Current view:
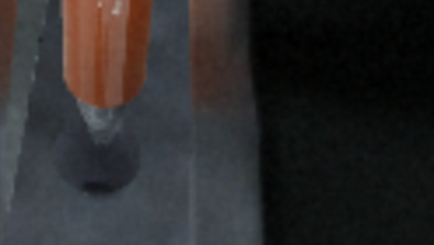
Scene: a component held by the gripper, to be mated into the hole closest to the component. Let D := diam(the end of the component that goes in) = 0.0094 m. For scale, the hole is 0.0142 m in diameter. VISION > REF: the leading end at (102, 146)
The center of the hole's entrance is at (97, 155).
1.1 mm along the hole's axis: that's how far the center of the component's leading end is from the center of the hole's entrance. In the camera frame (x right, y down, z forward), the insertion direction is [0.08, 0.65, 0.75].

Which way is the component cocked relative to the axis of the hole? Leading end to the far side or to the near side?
Far side
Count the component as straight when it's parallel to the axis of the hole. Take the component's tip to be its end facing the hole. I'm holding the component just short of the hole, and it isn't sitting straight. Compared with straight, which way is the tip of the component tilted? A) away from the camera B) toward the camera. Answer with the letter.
A
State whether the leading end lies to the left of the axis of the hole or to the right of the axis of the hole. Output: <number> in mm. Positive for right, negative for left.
+0.7
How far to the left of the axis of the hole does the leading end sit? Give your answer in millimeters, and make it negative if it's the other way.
-0.7
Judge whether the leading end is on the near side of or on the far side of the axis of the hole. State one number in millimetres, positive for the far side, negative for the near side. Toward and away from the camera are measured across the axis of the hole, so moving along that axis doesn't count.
+1.1
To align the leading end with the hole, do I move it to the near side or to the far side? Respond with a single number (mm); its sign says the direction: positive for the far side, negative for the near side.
-1.1
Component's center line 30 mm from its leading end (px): (105, 45)
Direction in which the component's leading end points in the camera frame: [0.08, 0.61, 0.79]
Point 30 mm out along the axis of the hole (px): (98, 45)
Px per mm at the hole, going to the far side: 5.4
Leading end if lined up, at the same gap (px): (97, 151)
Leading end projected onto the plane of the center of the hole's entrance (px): (102, 149)
